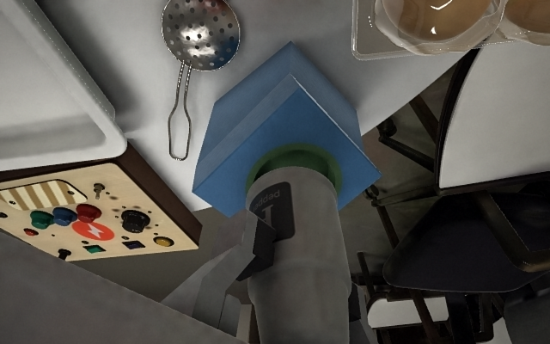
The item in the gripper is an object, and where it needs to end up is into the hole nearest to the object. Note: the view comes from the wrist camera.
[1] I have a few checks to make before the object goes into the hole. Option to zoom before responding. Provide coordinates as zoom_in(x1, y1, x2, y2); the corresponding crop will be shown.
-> zoom_in(110, 34, 420, 344)
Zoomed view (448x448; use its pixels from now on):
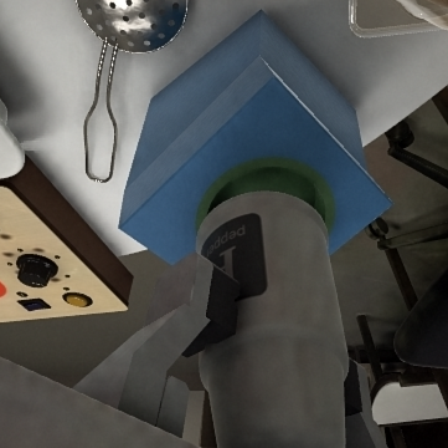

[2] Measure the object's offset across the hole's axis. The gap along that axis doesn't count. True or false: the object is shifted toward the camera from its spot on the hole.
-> True

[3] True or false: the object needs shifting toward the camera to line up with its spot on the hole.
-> False

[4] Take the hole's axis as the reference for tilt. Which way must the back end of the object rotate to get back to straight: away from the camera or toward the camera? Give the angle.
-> Toward the camera, 4°

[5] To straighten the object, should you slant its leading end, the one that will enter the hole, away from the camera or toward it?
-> away

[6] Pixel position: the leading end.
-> [261, 243]

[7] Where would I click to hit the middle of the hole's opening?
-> [266, 221]

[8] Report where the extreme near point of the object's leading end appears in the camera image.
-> [243, 192]

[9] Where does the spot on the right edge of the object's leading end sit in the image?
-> [326, 229]

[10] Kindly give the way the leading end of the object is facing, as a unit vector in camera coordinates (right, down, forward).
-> [-0.02, -0.59, 0.81]

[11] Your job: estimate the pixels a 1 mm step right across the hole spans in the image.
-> 2.6

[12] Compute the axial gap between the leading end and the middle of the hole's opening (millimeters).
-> 16.8 mm

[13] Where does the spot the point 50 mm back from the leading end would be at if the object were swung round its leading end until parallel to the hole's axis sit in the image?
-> [297, 358]

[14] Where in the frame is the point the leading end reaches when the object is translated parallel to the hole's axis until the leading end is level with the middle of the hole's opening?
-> [253, 218]

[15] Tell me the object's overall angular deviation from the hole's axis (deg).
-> 9°
